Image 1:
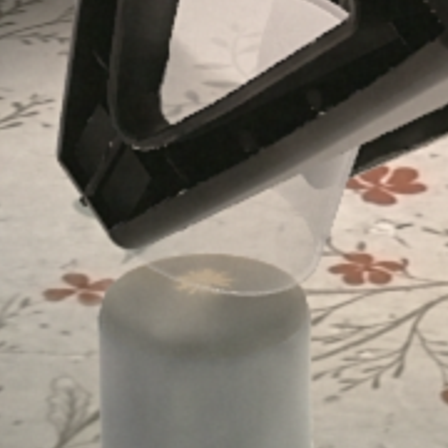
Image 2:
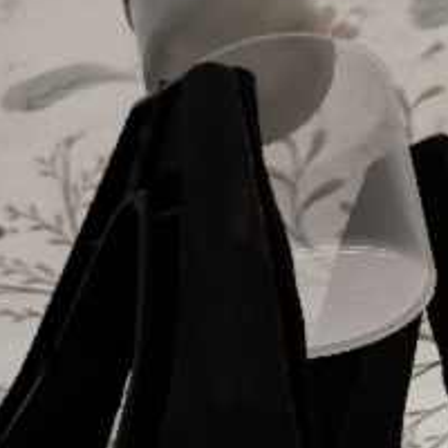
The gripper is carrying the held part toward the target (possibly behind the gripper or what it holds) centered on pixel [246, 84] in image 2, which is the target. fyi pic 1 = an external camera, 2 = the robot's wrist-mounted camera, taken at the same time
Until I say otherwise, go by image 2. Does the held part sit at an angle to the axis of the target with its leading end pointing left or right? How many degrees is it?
9° right
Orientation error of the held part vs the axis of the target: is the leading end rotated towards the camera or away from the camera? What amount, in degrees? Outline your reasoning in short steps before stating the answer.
If it were straight, the held part would be seen about 36° from end-on
It's seen about 53° from end-on
Its rear end leans 53 - 36 = 17° away from the camera, so its leading end points towards the camera
Answer: 17° towards
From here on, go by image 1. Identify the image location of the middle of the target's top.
[203, 282]
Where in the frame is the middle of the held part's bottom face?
[207, 223]
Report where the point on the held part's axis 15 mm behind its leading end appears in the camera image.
[246, 111]
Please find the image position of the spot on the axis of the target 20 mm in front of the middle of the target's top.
[200, 114]
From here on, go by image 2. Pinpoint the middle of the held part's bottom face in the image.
[280, 108]
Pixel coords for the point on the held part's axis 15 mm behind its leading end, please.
[298, 222]
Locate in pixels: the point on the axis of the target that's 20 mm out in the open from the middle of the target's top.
[282, 190]
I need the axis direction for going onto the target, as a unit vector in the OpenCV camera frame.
[-0.15, -0.43, 0.89]
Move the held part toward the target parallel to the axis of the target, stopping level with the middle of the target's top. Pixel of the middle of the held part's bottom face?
[269, 80]
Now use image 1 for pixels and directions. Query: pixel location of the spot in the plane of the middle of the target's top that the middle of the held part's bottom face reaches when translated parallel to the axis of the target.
[208, 271]
